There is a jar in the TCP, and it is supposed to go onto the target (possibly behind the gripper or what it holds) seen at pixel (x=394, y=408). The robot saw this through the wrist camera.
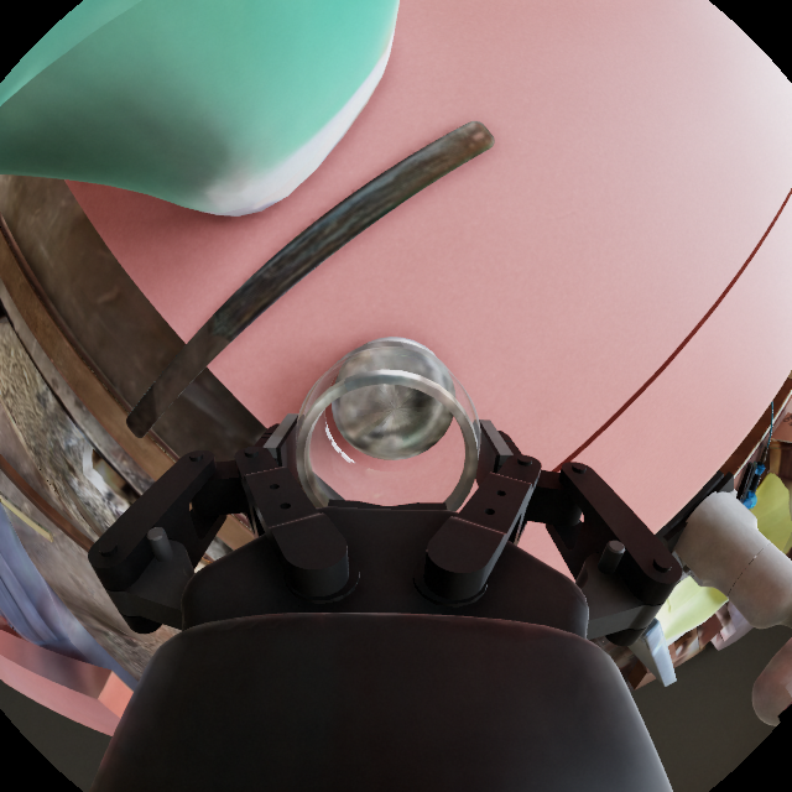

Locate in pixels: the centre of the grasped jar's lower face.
(389, 413)

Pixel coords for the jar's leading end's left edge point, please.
(323, 422)

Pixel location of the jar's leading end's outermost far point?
(399, 473)

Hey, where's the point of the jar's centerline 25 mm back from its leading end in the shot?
(388, 429)

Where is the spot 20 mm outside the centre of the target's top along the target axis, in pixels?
(397, 423)

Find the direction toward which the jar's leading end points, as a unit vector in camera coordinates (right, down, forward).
[0.00, -0.25, 0.97]

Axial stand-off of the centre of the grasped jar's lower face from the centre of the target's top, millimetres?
6.5 mm

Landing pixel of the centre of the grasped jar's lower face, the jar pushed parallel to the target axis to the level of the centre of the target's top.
(389, 408)

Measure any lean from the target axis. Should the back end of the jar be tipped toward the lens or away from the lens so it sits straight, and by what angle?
Away from the lens, 5°

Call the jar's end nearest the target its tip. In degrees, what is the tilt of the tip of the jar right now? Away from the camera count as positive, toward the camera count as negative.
+5°

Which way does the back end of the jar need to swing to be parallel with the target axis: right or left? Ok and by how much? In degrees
3 deg right

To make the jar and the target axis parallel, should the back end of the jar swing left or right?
right

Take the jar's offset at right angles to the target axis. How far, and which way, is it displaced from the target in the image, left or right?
2.9 mm left

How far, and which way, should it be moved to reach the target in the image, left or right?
2.9 mm right

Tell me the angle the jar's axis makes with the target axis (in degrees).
6
